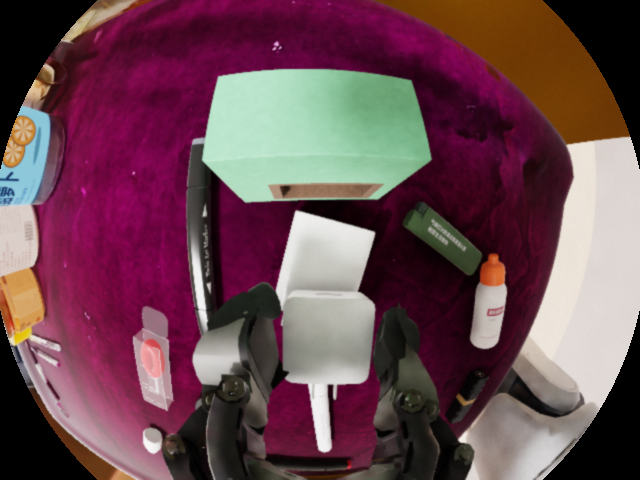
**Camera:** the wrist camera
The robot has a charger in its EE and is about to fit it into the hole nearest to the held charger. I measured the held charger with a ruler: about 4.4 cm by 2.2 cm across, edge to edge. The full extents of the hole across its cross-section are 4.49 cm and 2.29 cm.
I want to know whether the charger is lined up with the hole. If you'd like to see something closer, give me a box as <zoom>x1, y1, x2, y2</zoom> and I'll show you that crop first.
<zoom>140, 150, 460, 470</zoom>
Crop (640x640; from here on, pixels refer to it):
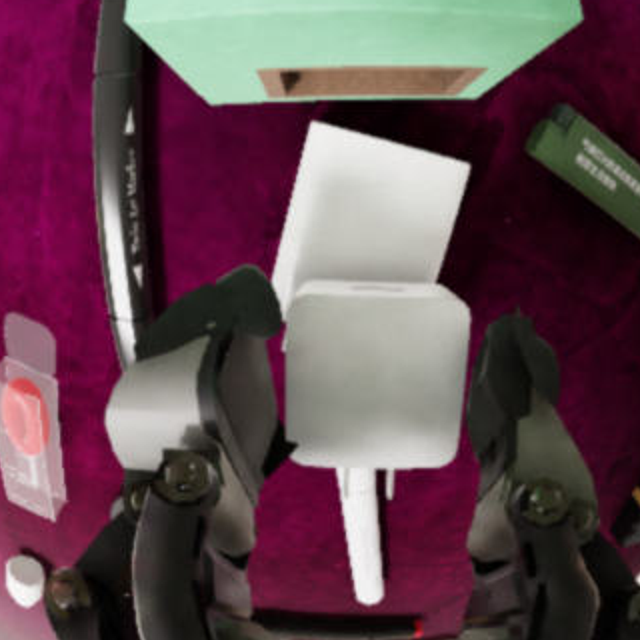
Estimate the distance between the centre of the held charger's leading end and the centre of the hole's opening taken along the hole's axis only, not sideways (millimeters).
53 mm
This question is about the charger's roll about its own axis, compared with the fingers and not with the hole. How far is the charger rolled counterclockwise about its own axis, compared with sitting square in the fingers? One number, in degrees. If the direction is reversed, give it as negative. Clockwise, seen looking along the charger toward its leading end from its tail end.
-2
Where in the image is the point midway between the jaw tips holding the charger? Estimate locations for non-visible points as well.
(378, 326)
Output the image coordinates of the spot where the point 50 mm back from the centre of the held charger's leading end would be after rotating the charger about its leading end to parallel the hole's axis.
(383, 457)
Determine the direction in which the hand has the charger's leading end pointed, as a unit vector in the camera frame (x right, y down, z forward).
[0.04, -1.00, 0.07]
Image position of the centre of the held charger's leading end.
(378, 288)
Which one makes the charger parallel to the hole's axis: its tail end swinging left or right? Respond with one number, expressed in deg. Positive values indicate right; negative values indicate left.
5
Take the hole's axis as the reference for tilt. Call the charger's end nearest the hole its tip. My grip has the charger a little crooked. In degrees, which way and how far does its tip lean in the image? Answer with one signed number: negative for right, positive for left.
-5°
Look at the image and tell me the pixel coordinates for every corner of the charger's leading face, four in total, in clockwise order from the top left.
(304, 278), (446, 283), (465, 297), (294, 293)
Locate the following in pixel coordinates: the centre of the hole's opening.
(369, 82)
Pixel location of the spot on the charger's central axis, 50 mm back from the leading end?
(369, 457)
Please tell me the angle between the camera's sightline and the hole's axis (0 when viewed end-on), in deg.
74°
